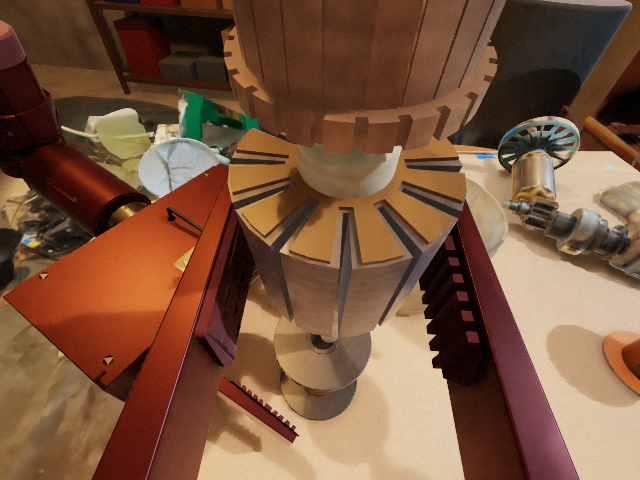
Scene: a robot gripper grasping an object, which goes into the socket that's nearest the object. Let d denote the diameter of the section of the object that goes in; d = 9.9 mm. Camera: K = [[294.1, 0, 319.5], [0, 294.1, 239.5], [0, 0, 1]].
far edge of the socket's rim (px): (324,326)

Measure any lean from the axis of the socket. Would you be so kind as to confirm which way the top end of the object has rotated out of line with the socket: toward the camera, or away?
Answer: Toward

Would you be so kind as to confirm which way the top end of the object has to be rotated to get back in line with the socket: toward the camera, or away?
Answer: Away
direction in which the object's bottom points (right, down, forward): [0.00, 0.54, 0.84]
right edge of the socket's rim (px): (335,339)
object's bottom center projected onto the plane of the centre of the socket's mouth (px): (328,340)
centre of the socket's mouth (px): (322,337)
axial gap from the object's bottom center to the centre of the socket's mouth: 8.9 mm

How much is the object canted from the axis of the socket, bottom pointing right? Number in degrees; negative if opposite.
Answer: 0.8

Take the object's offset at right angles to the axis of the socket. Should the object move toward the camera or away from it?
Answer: away

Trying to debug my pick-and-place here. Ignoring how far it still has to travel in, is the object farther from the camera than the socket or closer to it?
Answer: Closer

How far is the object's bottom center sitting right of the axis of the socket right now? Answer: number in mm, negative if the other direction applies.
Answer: 3.3
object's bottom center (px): (329,333)
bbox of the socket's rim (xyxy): [310, 326, 335, 349]
